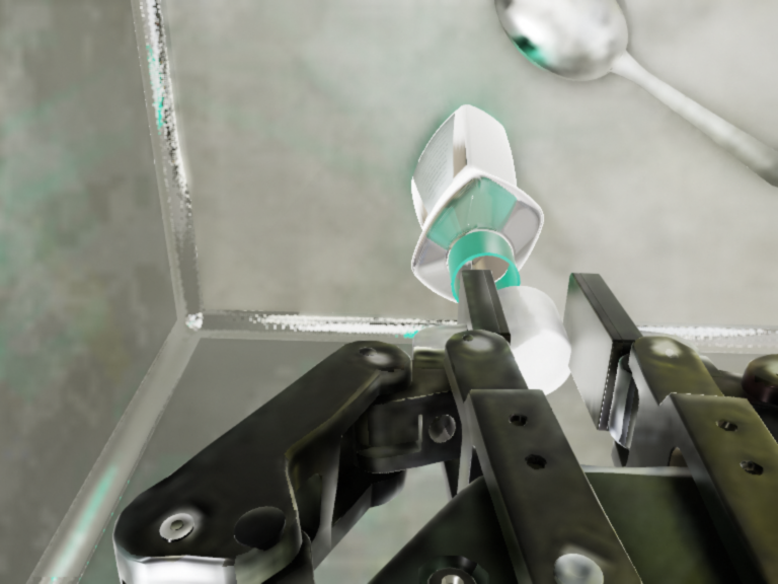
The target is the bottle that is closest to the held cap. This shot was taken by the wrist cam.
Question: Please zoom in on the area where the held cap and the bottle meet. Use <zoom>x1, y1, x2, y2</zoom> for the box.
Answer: <zoom>400, 180, 600, 380</zoom>
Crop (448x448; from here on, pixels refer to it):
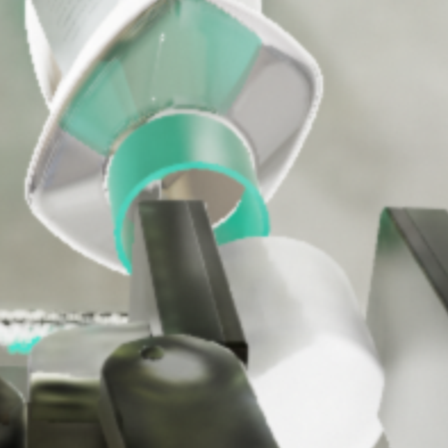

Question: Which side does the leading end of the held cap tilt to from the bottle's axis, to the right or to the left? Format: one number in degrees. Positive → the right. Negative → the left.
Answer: -1

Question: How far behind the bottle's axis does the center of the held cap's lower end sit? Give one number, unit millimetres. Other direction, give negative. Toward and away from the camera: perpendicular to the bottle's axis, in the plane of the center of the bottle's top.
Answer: +2

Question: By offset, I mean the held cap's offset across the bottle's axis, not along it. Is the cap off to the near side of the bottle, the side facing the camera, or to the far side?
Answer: far

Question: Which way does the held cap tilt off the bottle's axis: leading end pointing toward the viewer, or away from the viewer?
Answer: Toward

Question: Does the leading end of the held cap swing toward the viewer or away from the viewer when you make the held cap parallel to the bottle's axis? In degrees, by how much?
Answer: Away, 5°

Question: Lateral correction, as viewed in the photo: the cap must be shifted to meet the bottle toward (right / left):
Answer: Left
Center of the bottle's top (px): (191, 232)
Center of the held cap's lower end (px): (254, 318)
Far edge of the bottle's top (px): (208, 297)
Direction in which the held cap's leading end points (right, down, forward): [-0.03, -0.55, 0.83]
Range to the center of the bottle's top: 20.0 cm
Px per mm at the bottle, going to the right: 7.8

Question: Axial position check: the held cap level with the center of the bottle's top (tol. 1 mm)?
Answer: No
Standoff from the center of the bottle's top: 21 mm
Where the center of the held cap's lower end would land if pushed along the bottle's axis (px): (231, 234)
